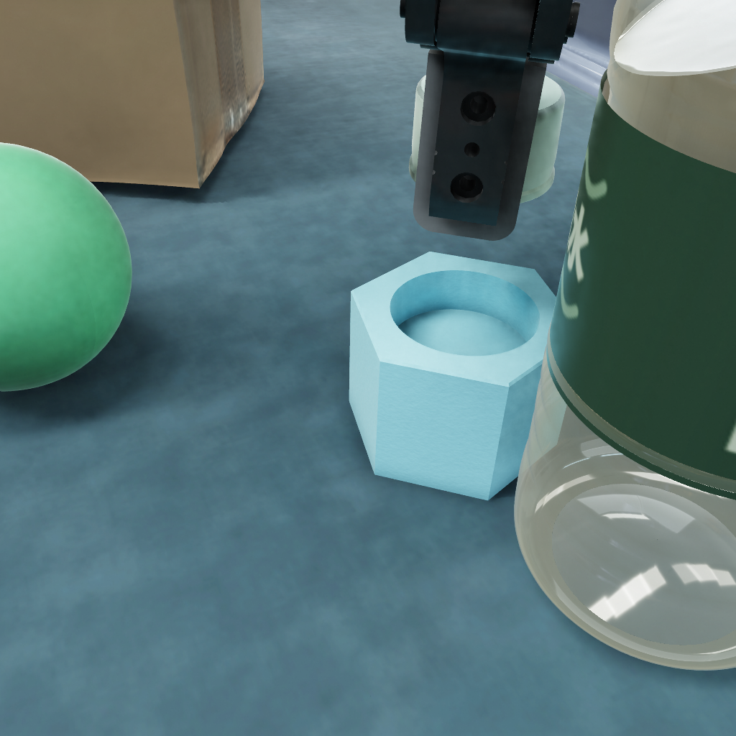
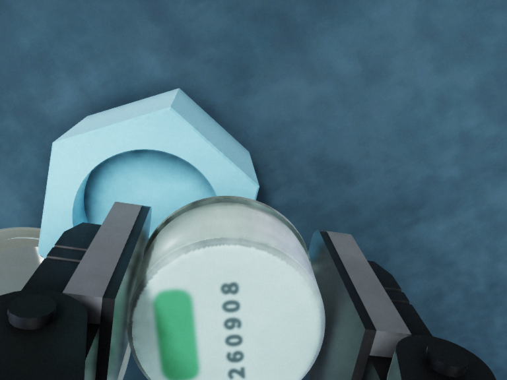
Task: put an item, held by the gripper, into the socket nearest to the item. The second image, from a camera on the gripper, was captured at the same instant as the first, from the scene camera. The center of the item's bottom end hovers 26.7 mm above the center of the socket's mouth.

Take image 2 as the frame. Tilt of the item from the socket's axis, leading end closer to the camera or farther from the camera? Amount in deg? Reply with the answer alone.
0.4° farther

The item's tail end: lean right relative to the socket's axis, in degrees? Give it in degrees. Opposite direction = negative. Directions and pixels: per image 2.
-1.2
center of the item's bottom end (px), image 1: (480, 172)
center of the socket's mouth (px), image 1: (464, 309)
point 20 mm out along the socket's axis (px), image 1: (474, 235)
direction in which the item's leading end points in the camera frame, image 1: [-0.02, 0.77, 0.64]
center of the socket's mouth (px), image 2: (147, 220)
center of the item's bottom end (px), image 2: (226, 276)
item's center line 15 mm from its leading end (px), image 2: (226, 315)
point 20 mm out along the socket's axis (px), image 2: (136, 255)
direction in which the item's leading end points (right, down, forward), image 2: [-0.06, -0.29, 0.95]
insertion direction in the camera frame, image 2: [-0.08, -0.30, 0.95]
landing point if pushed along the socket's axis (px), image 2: (223, 226)
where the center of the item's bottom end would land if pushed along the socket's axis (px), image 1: (468, 269)

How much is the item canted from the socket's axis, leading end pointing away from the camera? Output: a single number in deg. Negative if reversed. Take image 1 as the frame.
1.1
